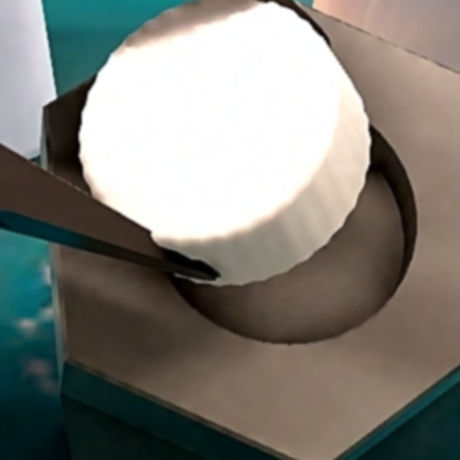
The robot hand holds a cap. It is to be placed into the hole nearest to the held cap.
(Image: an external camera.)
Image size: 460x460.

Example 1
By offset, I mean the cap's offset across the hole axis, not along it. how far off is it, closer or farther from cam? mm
farther, 0.7 mm
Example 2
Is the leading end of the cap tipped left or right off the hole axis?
Right
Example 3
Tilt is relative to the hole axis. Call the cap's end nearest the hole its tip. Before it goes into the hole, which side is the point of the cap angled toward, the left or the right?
It's angled toward the right.
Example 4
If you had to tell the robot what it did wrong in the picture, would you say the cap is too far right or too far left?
I'd say it's too far left.
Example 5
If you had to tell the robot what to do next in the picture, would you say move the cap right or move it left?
I'd say move it right.
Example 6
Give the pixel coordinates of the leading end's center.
(242, 160)
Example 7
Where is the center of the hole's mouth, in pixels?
(283, 211)
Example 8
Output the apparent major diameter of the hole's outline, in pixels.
274
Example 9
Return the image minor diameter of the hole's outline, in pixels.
252
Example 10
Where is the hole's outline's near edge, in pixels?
(237, 335)
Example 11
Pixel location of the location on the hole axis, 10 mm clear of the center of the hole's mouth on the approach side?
(294, 186)
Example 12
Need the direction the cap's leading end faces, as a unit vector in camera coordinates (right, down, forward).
[0.32, 0.45, 0.84]
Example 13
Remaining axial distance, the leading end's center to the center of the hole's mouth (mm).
10.4 mm
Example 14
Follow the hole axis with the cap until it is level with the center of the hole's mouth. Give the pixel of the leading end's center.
(233, 188)
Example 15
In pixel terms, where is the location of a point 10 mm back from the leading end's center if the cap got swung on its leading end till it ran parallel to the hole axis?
(252, 131)
